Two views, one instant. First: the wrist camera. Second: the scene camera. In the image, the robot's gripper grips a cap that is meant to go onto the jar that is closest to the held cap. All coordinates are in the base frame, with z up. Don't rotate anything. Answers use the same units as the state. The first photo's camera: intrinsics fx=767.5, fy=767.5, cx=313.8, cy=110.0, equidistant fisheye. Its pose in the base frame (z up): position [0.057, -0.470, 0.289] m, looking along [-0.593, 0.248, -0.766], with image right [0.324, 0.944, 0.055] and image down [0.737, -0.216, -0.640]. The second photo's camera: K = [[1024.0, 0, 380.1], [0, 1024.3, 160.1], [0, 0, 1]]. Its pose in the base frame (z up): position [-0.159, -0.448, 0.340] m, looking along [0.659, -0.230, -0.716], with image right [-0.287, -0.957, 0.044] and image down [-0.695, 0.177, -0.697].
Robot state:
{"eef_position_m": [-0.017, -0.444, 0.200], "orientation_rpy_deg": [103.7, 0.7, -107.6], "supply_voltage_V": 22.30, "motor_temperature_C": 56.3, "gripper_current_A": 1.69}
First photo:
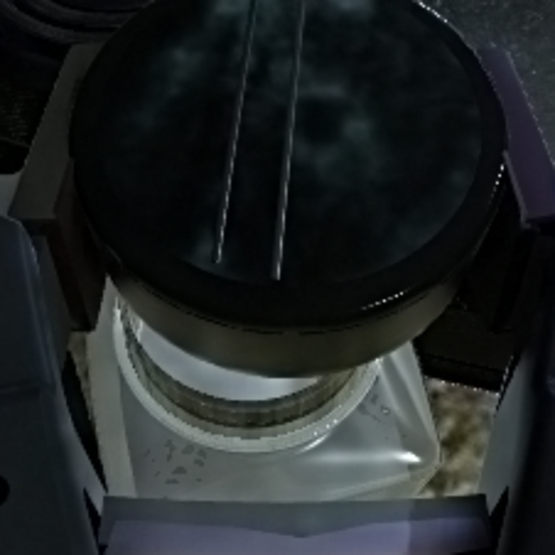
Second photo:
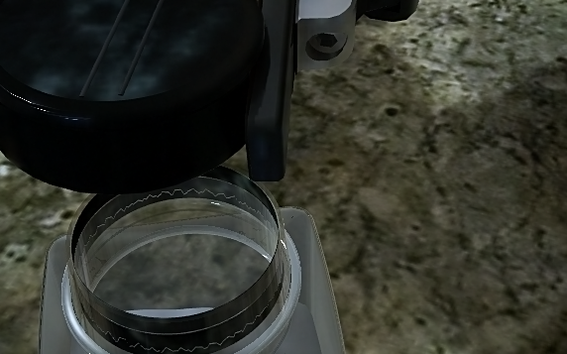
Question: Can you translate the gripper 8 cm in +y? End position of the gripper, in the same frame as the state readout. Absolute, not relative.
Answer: [-0.017, -0.364, 0.200]
